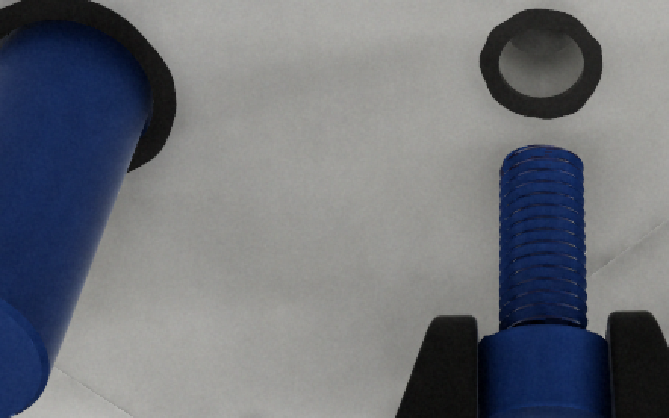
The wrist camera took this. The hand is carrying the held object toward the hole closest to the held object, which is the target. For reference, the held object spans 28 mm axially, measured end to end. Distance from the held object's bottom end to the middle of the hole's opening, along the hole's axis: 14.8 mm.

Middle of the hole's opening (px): (541, 65)
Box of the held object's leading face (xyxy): [500, 141, 583, 187]
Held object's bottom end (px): (541, 165)
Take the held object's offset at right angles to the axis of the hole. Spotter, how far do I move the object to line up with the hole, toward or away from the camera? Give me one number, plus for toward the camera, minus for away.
+2 mm
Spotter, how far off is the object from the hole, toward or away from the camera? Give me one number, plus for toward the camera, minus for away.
-2 mm
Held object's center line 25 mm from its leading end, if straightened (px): (545, 331)
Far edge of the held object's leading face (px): (542, 187)
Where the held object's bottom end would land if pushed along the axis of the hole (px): (539, 86)
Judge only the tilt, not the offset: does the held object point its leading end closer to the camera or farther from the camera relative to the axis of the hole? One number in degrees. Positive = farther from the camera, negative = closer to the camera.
-23
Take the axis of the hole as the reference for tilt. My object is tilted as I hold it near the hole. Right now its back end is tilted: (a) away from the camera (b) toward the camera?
a
